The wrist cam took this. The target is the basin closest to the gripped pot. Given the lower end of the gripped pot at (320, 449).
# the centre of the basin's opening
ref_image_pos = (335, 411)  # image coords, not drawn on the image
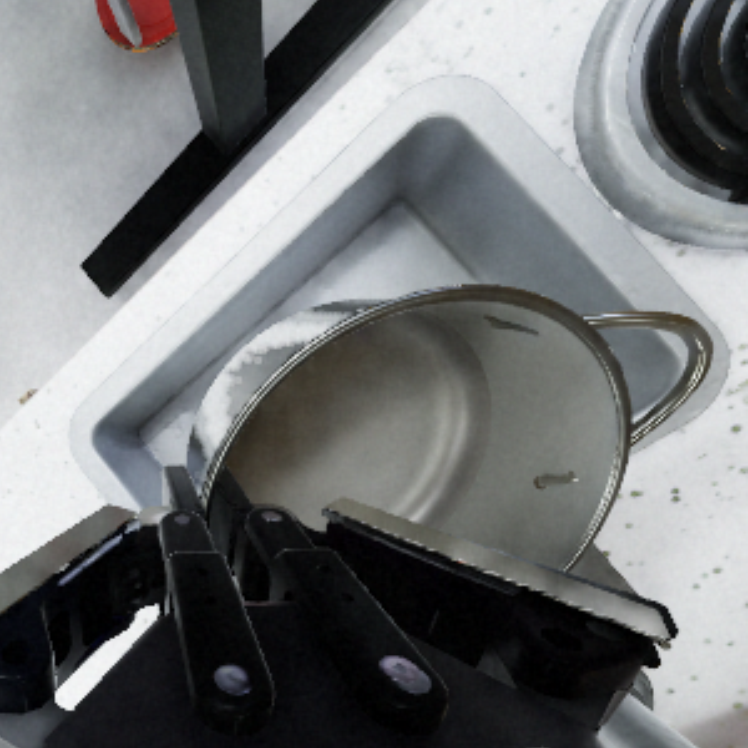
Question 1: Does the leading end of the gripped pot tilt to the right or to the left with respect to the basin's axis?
left
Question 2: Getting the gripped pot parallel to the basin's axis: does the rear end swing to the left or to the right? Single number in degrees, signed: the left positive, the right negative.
20
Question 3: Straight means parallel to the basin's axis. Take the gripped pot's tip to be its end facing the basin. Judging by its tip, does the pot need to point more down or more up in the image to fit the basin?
down
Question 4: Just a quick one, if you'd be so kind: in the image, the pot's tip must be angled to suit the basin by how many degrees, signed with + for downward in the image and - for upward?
+16°
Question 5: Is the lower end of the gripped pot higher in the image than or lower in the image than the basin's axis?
lower
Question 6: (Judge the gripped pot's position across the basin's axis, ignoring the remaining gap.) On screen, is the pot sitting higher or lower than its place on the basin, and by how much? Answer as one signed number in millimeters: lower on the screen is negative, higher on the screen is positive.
-15.4 mm
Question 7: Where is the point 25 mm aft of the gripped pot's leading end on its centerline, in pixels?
(350, 473)
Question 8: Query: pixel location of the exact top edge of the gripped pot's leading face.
(349, 316)
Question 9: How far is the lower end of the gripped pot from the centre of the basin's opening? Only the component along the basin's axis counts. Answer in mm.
Unclear from nearly end-on: about 30 to 58 mm. A look from the side would settle it.
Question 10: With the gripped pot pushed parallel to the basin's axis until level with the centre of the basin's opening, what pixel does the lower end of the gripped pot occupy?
(312, 442)
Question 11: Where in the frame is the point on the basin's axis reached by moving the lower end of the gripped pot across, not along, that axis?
(349, 412)
